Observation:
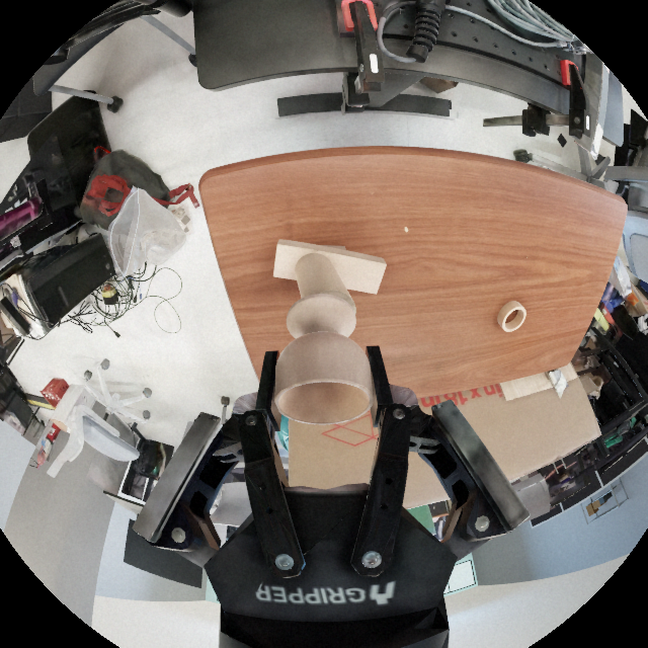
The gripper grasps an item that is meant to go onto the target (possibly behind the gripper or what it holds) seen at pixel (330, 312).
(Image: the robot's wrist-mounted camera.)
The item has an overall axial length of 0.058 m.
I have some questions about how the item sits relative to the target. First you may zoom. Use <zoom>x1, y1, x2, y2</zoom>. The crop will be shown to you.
<zoom>220, 240, 390, 410</zoom>
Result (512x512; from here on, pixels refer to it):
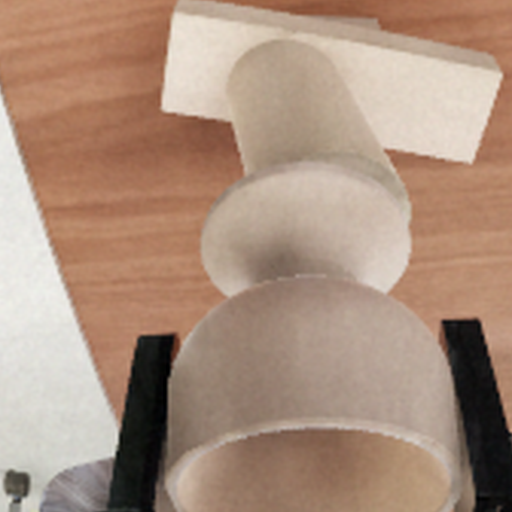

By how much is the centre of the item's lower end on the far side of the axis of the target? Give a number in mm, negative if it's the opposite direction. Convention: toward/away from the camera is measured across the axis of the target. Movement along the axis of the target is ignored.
1.3

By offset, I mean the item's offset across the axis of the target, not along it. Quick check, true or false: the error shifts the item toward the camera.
False

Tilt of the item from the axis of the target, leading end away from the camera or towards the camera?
towards

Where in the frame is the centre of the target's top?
[334, 217]

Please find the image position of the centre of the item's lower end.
[305, 238]

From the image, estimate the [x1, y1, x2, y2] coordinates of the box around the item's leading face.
[202, 158, 407, 305]

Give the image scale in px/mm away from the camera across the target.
4.1

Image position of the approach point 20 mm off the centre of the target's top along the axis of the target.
[339, 277]

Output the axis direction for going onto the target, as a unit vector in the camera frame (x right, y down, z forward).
[-0.02, -0.59, 0.81]

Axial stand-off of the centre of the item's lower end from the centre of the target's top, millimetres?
5.1 mm

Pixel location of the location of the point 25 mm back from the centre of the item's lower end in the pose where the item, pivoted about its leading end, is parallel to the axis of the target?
[307, 321]

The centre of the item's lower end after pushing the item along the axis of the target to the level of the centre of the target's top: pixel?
[304, 224]
